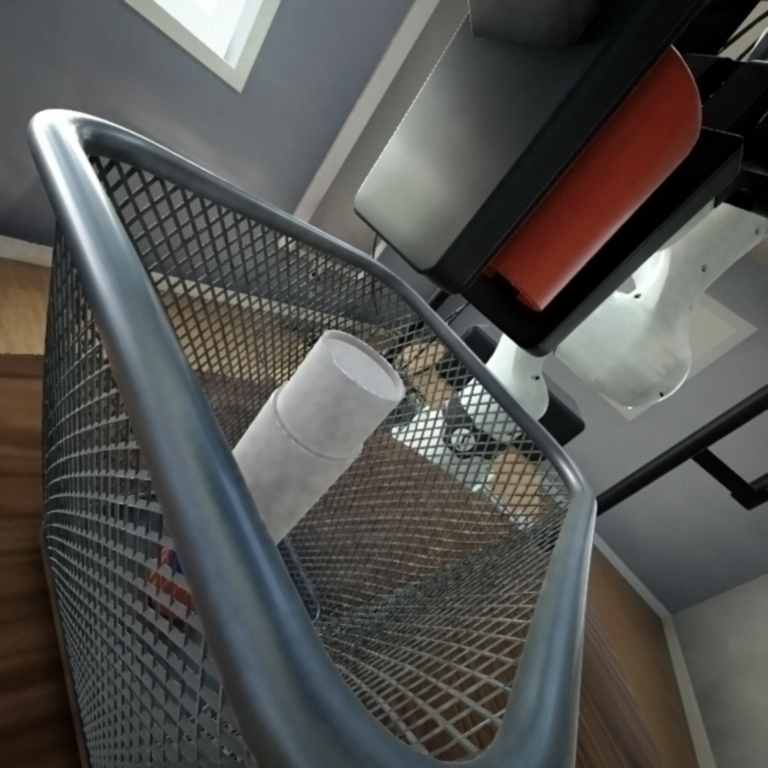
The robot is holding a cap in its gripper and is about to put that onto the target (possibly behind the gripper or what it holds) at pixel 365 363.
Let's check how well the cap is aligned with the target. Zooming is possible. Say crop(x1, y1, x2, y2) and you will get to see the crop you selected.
crop(230, 80, 700, 550)
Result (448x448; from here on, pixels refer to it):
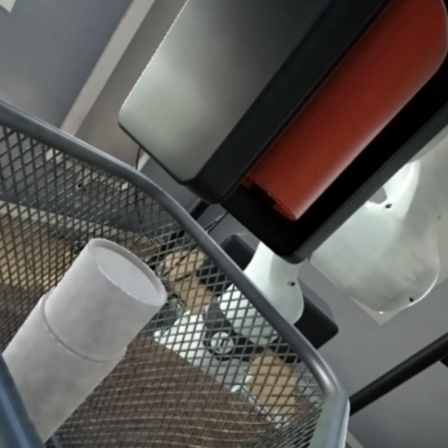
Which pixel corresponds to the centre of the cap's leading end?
[232, 170]
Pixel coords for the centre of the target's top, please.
[129, 270]
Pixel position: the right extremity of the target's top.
[167, 301]
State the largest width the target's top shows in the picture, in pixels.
98 px
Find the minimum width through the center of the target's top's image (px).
36 px
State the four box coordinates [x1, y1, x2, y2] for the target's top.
[88, 237, 166, 305]
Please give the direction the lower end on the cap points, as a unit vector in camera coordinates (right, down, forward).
[-0.60, 0.72, 0.35]
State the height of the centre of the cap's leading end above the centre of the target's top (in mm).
30 mm
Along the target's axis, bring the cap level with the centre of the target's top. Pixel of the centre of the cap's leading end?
[127, 295]
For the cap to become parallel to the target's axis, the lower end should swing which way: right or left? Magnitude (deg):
left, 1°
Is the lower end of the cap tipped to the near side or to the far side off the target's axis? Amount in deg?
near side, 1°
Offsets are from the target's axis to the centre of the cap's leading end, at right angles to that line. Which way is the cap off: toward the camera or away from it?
Toward the camera, 12 mm.
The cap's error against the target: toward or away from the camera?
Toward
